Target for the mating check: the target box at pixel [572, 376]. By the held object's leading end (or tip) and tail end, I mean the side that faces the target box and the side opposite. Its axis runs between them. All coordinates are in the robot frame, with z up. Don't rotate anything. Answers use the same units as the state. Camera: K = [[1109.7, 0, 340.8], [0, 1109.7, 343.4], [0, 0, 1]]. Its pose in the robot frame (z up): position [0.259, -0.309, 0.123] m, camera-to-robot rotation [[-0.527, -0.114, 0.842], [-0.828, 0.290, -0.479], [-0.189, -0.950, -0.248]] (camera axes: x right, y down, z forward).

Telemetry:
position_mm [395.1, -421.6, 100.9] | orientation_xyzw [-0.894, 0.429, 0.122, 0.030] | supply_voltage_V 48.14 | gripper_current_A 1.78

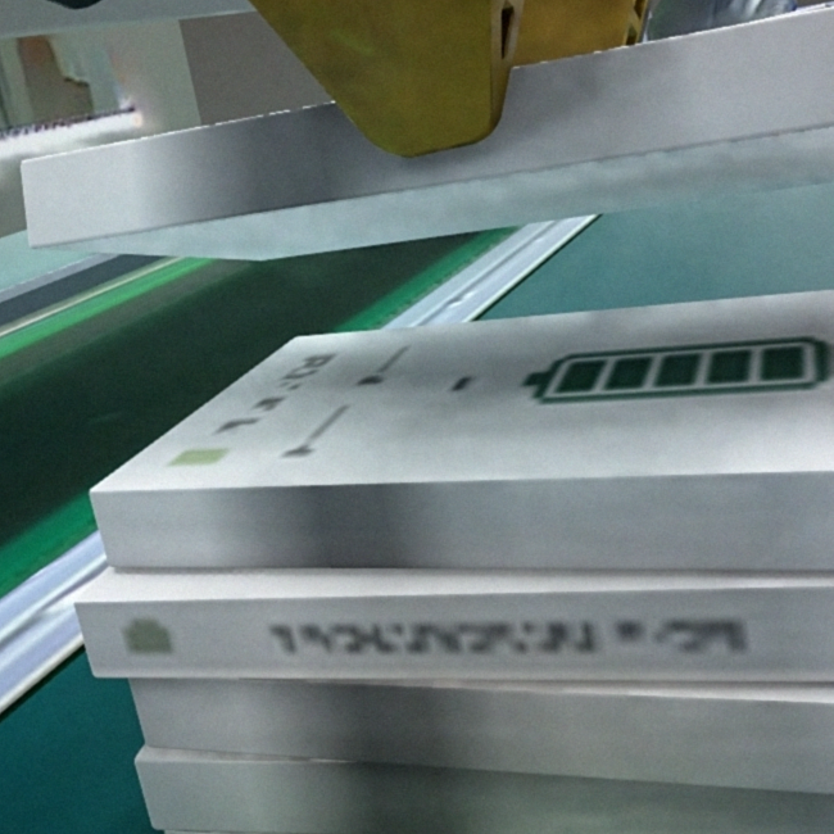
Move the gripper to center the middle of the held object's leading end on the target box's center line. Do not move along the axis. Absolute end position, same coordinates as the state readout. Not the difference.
[389.4, -419.5, 100.9]
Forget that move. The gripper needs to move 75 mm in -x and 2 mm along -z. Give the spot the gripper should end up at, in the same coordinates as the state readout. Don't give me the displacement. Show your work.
Now at [395.1, -421.6, 100.9]
Move by [-75.0, 0.0, -2.0]
x: 395.1 - 75.0 = 320.1
y: -421.6 + 0.0 = -421.6
z: 100.9 - 2.0 = 98.9
=> [320.1, -421.6, 98.9]
